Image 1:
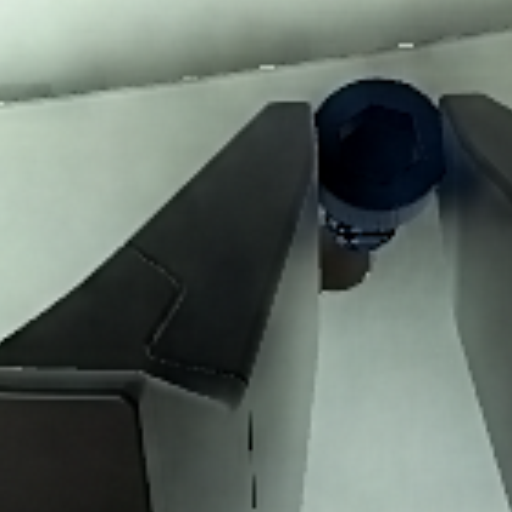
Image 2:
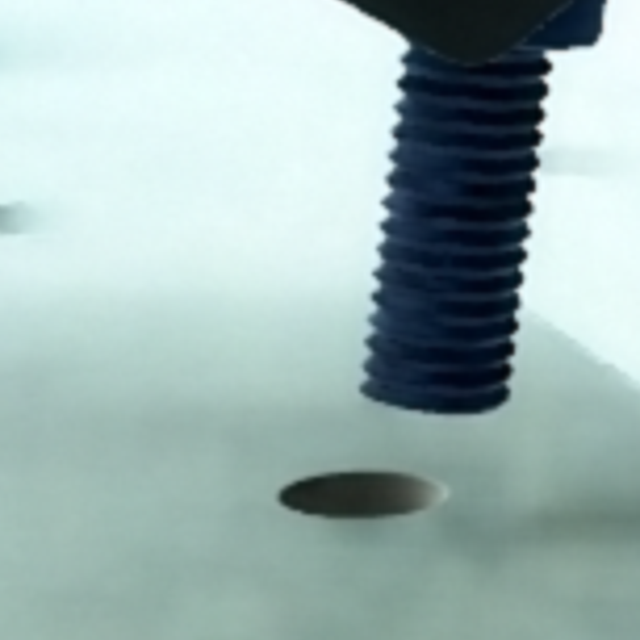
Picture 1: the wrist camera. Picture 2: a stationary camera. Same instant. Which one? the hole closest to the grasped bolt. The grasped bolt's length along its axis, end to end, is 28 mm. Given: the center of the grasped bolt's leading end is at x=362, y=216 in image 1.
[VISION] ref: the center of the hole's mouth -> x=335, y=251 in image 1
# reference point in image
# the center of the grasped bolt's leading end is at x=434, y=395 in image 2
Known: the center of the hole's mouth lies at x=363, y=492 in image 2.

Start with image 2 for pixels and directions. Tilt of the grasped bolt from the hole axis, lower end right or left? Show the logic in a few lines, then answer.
Lower end at x=434, y=395
10 mm back along its center line: x=456, y=216
If it were straight, that would be at x=429, y=214
The difference has a component of 27.2 px right
At about 18.95 px/mm, that's 27.2 / 18.95 = 1.4 mm
Its top leans asin(1.4 / 10) = 8° that way, so its lower end points left
So: left
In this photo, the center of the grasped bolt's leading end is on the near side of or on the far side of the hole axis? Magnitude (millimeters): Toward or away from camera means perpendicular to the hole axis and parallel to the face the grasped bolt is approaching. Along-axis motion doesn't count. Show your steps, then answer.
Lower end at x=434, y=395, hole at x=363, y=492
Gap along the axis ≈ 6.1 mm
Pushed straight in, it lands at x=436, y=503
Its miss has a component of 12.5 px to the near side
Scale that way ≈ 5.15 px/mm
Offset = 12.5 / 5.15 = 2.4 mm
So: near side, 2.4 mm
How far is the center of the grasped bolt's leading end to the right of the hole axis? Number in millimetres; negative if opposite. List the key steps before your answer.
Lower end at x=434, y=395, hole at x=363, y=492
Gap along the axis ≈ 6.1 mm
Pushed straight in, it lands at x=436, y=503
Its miss has a component of 73.0 px right
Scale that way ≈ 18.46 px/mm
Offset = 73.0 / 18.46 = 4.0 mm
So: 4.0
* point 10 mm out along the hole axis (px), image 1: x=336, y=246
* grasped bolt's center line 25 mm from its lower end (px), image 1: x=376, y=153
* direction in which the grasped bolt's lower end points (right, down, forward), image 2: [-0.17, 0.95, 0.26]
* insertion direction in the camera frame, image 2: [-0.03, 0.96, 0.28]
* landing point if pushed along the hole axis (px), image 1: x=361, y=220
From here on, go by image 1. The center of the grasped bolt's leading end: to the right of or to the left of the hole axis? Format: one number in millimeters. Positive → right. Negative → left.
2.9
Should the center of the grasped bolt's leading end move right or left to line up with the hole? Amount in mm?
left, 2.9 mm
